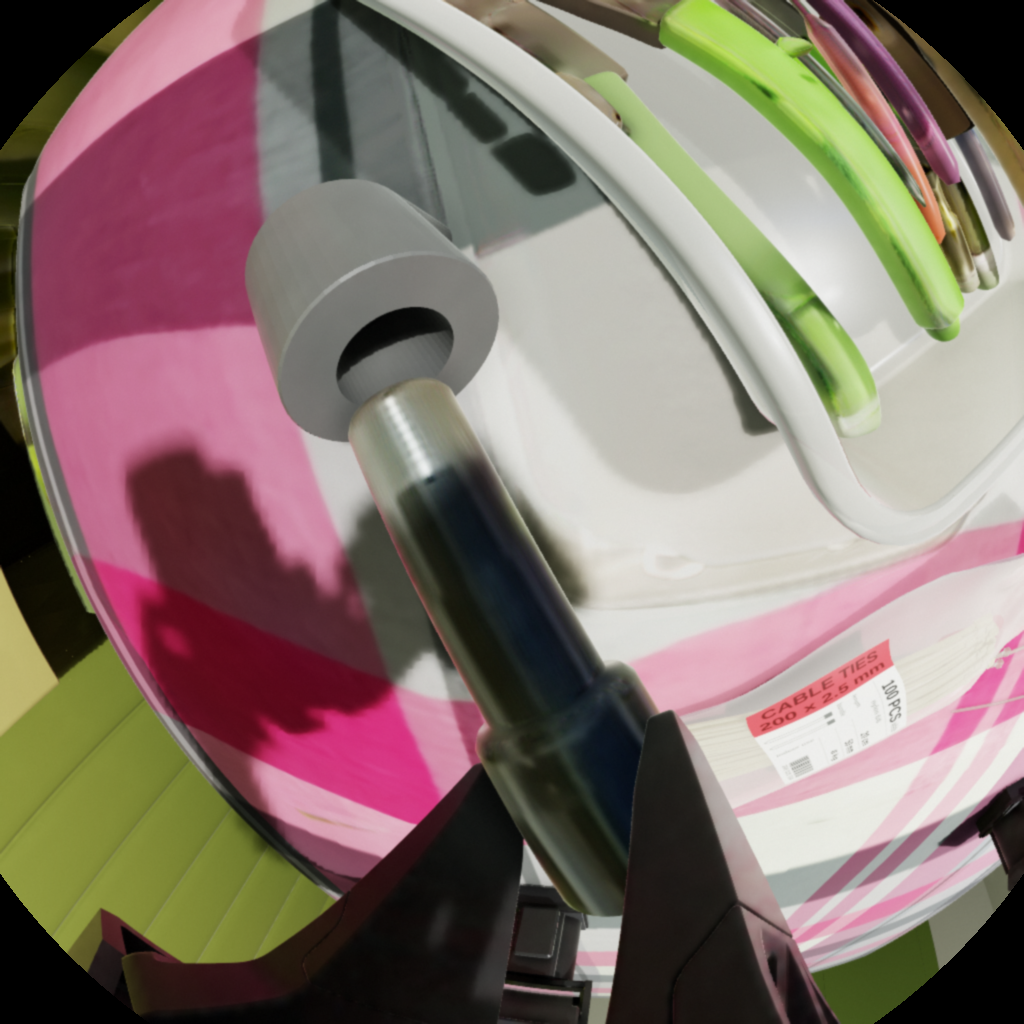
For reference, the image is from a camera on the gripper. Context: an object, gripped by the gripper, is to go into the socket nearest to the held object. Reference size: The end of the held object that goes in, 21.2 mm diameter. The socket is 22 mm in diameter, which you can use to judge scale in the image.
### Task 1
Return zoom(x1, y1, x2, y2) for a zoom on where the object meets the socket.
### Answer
zoom(130, 200, 750, 820)
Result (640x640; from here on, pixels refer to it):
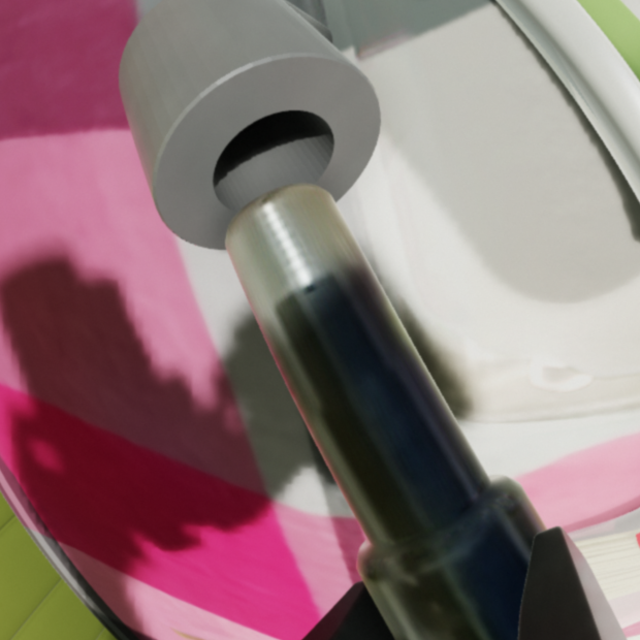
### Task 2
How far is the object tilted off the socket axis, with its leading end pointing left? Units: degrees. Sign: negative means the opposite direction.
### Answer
-4.8
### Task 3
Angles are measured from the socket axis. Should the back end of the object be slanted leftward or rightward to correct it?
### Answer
It should be slanted rightward.
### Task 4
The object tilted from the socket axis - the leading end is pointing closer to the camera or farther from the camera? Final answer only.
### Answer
Closer
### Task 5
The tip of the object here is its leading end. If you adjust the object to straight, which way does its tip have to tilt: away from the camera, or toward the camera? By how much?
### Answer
Away from the camera, 7.6 degrees
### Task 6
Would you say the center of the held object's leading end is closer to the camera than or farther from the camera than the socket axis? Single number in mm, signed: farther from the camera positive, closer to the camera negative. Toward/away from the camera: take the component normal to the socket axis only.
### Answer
9.0
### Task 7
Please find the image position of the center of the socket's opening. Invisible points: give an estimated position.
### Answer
(275, 165)
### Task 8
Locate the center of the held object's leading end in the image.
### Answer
(276, 218)
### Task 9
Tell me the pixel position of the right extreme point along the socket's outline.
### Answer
(332, 132)
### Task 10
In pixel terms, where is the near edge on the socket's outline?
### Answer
(252, 123)
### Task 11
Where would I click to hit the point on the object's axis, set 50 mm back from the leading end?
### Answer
(410, 478)
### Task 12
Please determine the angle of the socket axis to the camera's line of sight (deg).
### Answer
47.7°
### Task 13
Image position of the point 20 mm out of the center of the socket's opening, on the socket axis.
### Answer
(331, 252)
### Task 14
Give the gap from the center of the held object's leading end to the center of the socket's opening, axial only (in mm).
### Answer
2.9 mm
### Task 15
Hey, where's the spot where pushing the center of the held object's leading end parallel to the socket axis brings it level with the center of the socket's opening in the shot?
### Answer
(270, 207)
